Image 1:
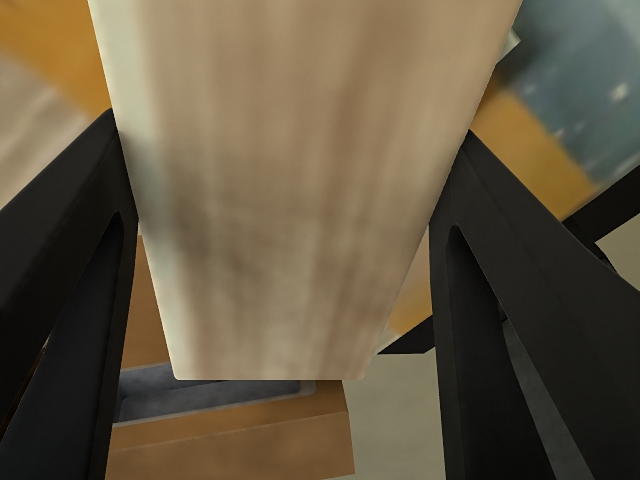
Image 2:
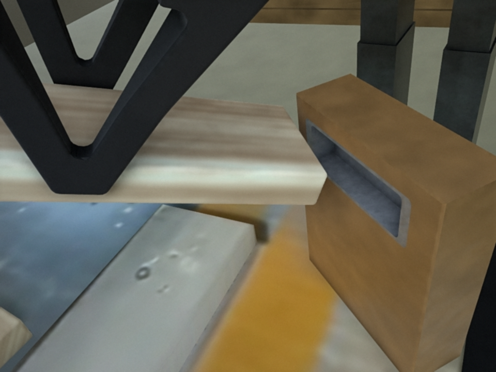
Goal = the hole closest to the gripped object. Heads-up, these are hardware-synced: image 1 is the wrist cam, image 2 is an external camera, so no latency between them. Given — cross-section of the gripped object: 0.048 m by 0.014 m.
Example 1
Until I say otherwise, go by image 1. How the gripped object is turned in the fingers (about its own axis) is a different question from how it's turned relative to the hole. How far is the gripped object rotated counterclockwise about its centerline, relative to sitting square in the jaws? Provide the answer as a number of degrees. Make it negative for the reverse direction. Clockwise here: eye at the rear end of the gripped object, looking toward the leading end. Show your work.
Across its leading end, its midline runs from [176, 355] to [361, 356]
Square in the fingers, that would run from [176, 353] to [362, 358]
So it's rolled about 1° counterclockwise
Final answer: 1

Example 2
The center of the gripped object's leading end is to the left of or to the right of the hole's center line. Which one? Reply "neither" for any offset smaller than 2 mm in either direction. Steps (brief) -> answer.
Leading end at [270, 356], hole at [203, 382]
Gap along the axis ≈ 9.6 mm
Pushed straight in, it lands at [275, 381]
Its miss has a component of 70.6 px right
Scale that way ≈ 3.76 px/mm
Offset = 70.6 / 3.76 = 18.8 mm
Final answer: Right

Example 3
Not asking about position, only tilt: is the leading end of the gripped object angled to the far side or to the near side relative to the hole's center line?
Far side

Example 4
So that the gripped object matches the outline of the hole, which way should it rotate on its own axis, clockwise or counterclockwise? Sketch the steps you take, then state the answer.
Across its leading end, its midline runs from [176, 355] to [361, 356]
Matched to the hole, that would run from [176, 362] to [360, 349]
So it's rolled about 5° clockwise
Final answer: Counterclockwise

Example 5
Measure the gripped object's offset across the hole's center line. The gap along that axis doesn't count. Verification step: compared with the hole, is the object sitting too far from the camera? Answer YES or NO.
NO

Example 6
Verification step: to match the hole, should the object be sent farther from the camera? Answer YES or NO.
YES
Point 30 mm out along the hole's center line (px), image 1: [177, 298]
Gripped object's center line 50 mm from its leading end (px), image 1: [280, 248]
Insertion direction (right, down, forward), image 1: [0.10, 0.82, 0.57]
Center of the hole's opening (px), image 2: [350, 176]
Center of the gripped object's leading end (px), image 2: [298, 151]
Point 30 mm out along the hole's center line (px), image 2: [276, 208]
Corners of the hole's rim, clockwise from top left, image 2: [310, 124], [402, 197], [397, 239], [313, 161]
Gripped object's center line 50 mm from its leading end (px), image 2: [166, 143]
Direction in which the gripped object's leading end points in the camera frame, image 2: [0.94, 0.02, 0.34]
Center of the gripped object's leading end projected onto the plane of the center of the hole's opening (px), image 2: [320, 142]
